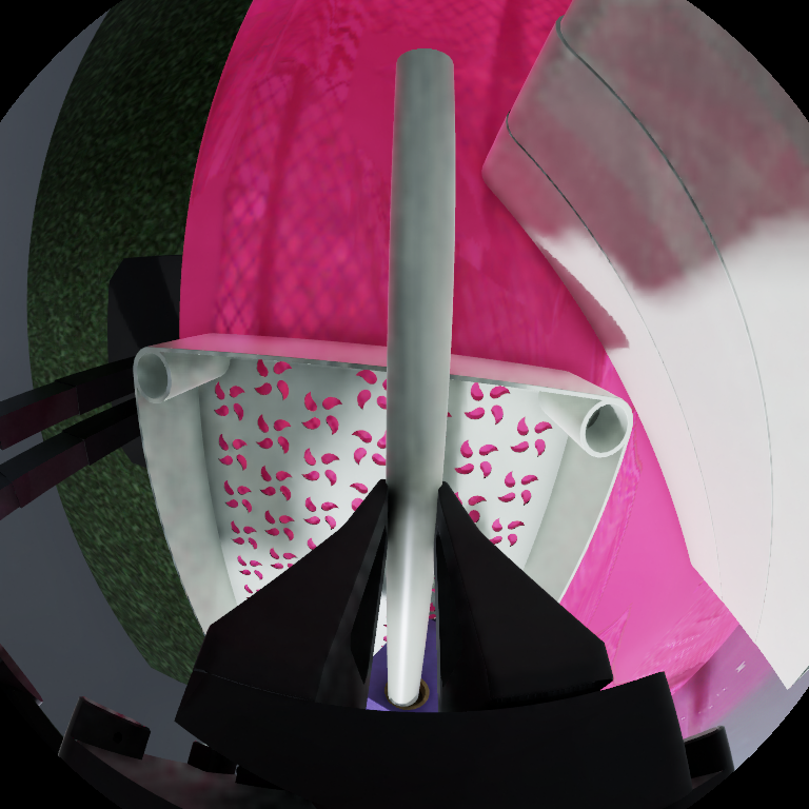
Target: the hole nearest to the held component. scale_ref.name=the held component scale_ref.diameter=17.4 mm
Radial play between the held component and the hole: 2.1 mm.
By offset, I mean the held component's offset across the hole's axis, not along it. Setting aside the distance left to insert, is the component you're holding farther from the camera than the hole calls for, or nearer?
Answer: Nearer

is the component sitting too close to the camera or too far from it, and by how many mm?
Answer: too close to the camera, 3.3 mm

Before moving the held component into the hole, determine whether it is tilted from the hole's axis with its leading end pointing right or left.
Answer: Right

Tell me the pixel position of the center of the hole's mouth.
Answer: (406, 691)

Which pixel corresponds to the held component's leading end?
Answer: (403, 694)

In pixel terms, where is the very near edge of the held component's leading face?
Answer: (399, 706)

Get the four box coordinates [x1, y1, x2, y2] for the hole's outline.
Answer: [388, 676, 425, 706]

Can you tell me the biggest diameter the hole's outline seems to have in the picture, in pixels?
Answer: 37 px

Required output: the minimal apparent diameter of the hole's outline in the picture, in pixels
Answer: 30 px

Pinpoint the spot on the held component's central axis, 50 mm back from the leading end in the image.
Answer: (405, 654)

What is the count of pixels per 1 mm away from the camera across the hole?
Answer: 1.4

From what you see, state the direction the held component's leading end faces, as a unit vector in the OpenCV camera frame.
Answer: [-0.02, 0.96, 0.28]

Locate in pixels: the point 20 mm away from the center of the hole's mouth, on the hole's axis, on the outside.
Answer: (410, 677)

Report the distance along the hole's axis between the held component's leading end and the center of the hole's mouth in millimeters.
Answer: 1.3 mm

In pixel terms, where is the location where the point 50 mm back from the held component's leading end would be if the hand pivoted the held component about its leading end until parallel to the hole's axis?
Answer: (413, 654)

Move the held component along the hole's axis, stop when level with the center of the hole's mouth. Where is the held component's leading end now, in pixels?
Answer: (403, 695)
